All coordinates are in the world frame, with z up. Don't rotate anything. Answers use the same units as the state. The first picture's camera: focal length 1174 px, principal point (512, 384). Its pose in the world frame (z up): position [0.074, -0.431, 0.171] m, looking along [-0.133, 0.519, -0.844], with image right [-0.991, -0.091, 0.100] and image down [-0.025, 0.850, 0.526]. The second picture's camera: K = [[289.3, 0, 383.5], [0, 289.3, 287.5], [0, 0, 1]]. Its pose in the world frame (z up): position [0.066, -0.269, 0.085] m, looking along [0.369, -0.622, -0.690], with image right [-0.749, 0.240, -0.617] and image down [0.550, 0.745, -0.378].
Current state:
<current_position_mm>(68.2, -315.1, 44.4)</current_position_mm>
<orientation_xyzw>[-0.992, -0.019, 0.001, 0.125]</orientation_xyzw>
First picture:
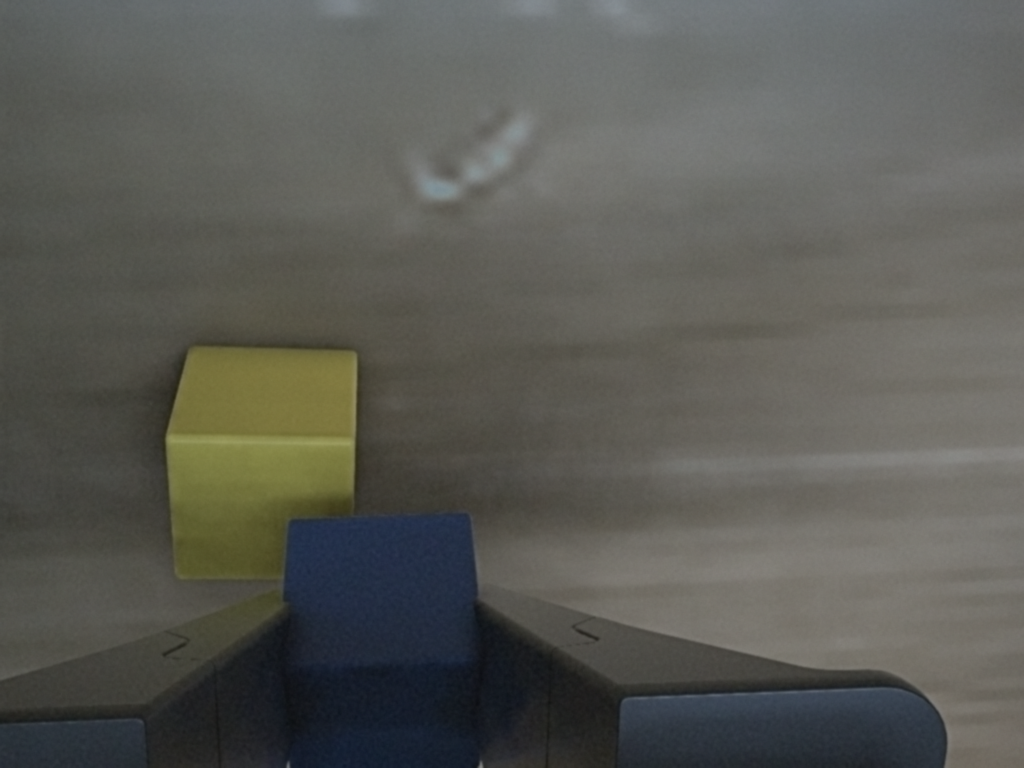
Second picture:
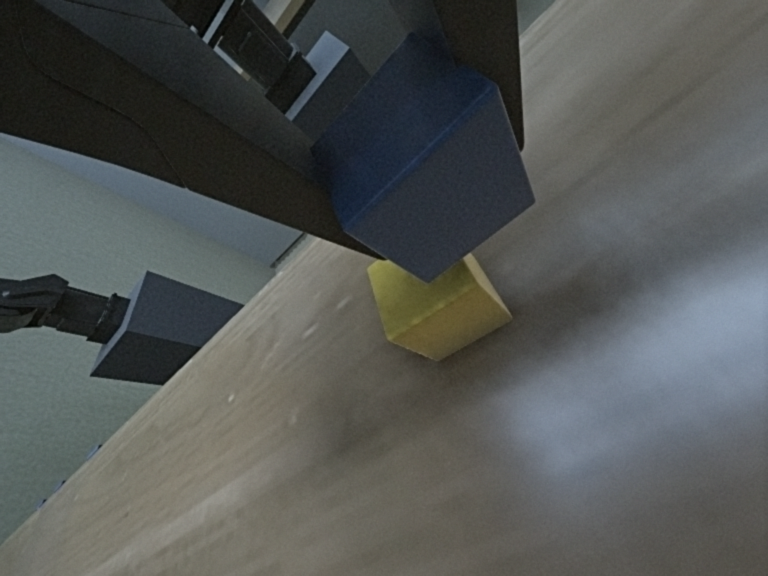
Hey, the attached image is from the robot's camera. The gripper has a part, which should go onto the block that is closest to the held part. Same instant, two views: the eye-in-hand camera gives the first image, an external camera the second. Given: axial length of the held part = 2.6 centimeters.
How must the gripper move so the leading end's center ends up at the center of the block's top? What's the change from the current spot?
(18.0, -1.5, -11.6)
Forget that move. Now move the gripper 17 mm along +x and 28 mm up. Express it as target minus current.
(17.0, 0.0, 28.0)
